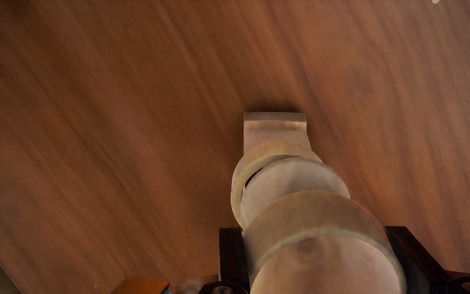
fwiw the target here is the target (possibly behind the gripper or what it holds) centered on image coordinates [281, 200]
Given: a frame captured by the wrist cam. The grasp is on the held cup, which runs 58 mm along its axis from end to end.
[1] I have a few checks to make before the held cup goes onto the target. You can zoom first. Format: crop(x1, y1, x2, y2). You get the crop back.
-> crop(170, 64, 400, 294)
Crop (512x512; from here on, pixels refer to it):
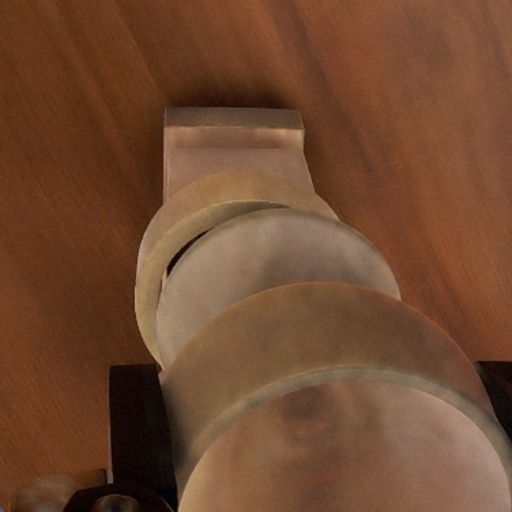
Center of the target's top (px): (248, 305)
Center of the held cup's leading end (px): (276, 317)
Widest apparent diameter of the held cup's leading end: 243 px
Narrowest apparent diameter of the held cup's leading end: 213 px
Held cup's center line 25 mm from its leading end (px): (301, 393)
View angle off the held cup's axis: 28.6°
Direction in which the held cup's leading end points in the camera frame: [-0.04, -0.35, 0.93]
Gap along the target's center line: 0.75 cm
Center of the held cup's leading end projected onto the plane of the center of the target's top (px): (273, 297)
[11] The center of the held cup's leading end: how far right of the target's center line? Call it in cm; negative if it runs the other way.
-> 0.45
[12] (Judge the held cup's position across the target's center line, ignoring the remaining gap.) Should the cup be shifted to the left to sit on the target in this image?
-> Yes
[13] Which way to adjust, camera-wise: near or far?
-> Far.
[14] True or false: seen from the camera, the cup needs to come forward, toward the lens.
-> False
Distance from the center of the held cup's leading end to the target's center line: 0.46 cm
